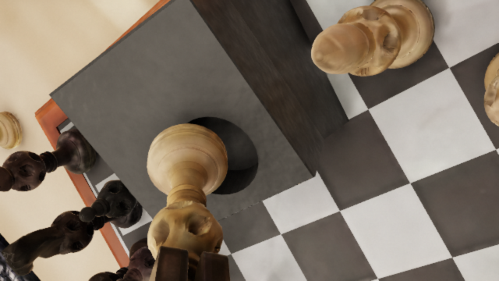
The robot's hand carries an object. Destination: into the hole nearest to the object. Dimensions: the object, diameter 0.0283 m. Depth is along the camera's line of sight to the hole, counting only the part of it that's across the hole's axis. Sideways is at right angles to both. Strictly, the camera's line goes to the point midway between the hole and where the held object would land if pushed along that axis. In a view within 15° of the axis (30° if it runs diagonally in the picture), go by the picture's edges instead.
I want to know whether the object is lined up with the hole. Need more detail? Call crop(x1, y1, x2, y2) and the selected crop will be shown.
crop(50, 0, 320, 270)
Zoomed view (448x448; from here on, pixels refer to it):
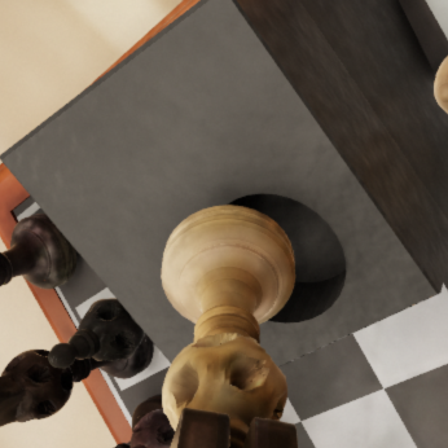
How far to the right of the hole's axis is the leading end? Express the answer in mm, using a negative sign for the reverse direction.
-8.4
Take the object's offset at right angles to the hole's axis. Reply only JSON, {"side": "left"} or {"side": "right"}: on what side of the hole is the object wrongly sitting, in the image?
{"side": "left"}
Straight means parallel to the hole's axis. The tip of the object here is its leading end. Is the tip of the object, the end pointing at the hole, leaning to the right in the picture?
No
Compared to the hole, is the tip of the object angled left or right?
Left.
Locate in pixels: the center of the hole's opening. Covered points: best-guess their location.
(274, 260)
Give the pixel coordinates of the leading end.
(229, 260)
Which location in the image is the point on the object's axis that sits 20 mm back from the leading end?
(227, 313)
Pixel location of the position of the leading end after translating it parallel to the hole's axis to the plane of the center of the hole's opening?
(243, 240)
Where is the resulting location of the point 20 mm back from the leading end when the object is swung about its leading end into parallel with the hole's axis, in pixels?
(194, 309)
